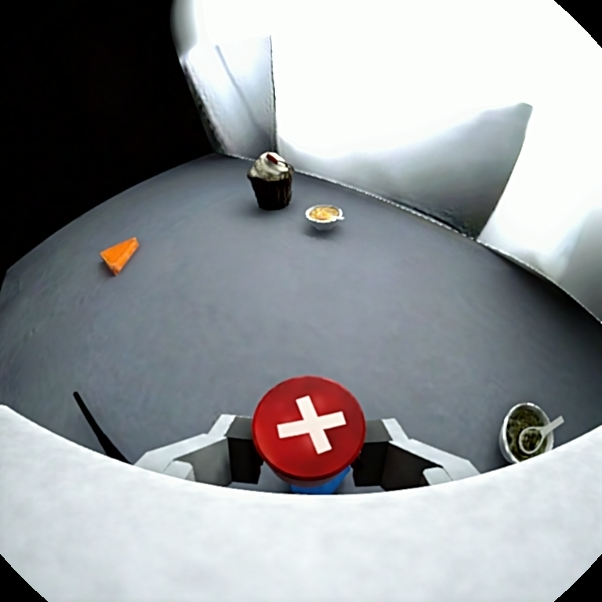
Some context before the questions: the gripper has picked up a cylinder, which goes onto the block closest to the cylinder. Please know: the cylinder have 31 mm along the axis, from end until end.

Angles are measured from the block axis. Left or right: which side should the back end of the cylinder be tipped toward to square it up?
Left
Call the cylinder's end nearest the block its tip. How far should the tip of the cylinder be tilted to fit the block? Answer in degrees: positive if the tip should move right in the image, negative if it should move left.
+4°
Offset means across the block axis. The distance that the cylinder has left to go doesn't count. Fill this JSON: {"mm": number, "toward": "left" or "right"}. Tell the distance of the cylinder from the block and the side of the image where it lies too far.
{"mm": 2.2, "toward": "left"}
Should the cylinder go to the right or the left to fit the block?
It should go to the right.
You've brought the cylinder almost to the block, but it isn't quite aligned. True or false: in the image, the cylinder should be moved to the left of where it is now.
False
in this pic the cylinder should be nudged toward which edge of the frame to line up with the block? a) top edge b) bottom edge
b
